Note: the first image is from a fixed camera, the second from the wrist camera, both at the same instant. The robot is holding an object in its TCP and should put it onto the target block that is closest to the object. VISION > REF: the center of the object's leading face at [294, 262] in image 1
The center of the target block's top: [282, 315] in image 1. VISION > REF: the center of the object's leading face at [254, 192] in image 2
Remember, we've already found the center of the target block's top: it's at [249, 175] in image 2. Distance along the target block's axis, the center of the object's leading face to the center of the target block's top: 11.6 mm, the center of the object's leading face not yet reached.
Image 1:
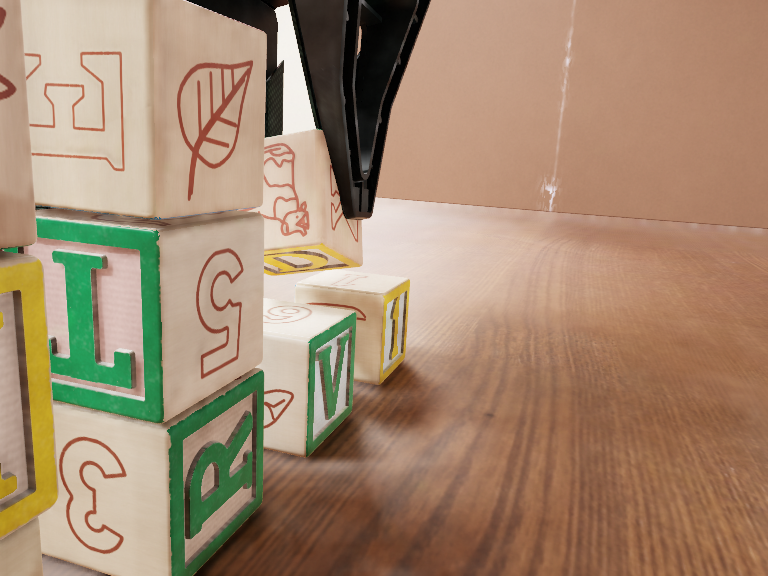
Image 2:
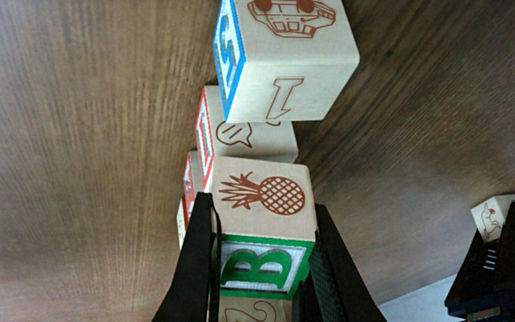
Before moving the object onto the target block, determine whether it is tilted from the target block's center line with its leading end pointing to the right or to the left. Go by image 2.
right
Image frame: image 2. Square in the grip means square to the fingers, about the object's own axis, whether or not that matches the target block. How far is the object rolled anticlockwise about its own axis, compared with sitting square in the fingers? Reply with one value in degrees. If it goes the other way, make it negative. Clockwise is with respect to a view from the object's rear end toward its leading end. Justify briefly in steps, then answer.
Across its leading end, its midline runs from [208, 188] to [298, 197]
Square in the fingers, that would run from [208, 186] to [297, 198]
So it's rolled about 3° anticlockwise
Answer: 3
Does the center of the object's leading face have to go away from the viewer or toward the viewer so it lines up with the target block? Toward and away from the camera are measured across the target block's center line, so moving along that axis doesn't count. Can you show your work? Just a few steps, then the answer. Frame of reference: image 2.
Image 2: leading end at [254, 192], target block at [249, 175]
Image 1: leading end at [294, 262], target block at [282, 315]
Let g be the gap along the axis, d the offset away from image 2's camera, and s the offset to the right in image 2
s ≈ 0.7 mm
In image 2 it looks 5.8 mm out along the axis: 0.92 g + 0.4 d = 5.8
In image 1 it looks 14.3 mm out along the axis: 0.96 g - 0.26 d - 0.05 s = 14.3
Solving: g = 11.6 mm, d = -12.2 mm
Answer: away
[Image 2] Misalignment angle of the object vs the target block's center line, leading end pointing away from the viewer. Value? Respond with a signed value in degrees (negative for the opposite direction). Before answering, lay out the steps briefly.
If it were straight, the object would be seen about 69° from end-on
It's seen about 46° from end-on
Its rear end leans 69 - 46 = 23° toward the viewer, so its leading end points away from the viewer
Answer: 23
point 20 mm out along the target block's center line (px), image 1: [283, 237]
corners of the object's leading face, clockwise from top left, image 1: [215, 256], [323, 243], [365, 267], [271, 276]
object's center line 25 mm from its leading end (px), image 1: [293, 173]
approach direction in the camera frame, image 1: [-0.05, 0.97, 0.22]
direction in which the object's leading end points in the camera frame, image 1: [0.04, 0.98, -0.17]
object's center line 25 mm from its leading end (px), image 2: [256, 256]
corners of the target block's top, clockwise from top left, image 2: [214, 158], [300, 154], [277, 189], [202, 194]
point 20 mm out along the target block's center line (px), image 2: [258, 228]
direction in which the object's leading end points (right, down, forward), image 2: [-0.03, -0.68, 0.74]
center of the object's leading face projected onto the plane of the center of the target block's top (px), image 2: [248, 161]
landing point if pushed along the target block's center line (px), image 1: [293, 303]
